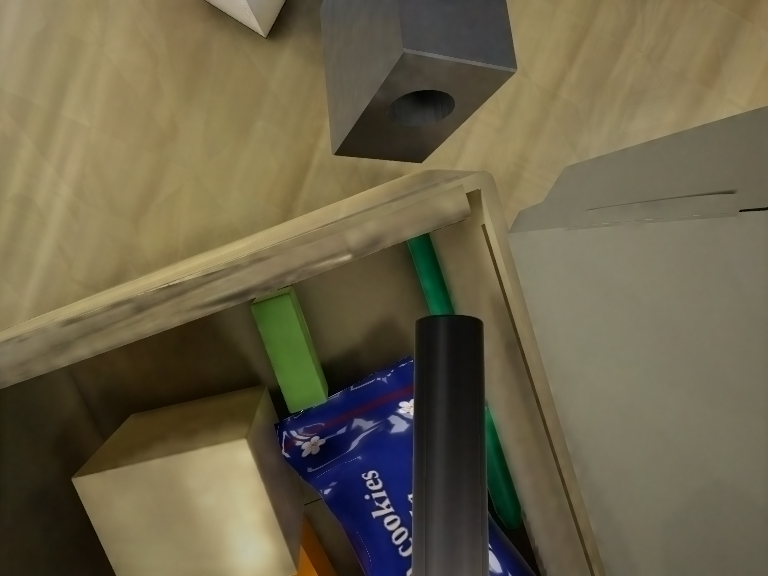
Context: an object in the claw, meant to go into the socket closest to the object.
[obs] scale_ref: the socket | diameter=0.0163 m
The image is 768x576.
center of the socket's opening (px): [421, 109]
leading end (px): [448, 320]
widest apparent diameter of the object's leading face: 69 px
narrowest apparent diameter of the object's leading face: 14 px
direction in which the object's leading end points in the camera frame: [0.03, -0.96, 0.26]
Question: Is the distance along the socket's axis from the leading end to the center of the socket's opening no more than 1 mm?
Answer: no
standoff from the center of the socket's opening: 5.22 cm
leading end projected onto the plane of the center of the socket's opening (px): [422, 104]
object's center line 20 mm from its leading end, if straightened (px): [460, 414]
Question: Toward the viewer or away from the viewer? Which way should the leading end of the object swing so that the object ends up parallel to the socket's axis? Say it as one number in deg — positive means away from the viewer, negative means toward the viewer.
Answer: -4
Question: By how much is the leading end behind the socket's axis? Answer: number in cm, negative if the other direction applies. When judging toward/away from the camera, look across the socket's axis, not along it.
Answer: -0.20
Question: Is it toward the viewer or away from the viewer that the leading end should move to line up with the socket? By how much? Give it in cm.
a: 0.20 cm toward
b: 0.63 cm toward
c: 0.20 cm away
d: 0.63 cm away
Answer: c
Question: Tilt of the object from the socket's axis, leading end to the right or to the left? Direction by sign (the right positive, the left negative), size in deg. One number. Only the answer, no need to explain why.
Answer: 7
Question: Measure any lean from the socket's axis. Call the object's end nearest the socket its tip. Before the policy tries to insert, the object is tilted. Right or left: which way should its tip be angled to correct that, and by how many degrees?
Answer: Left, 7 degrees
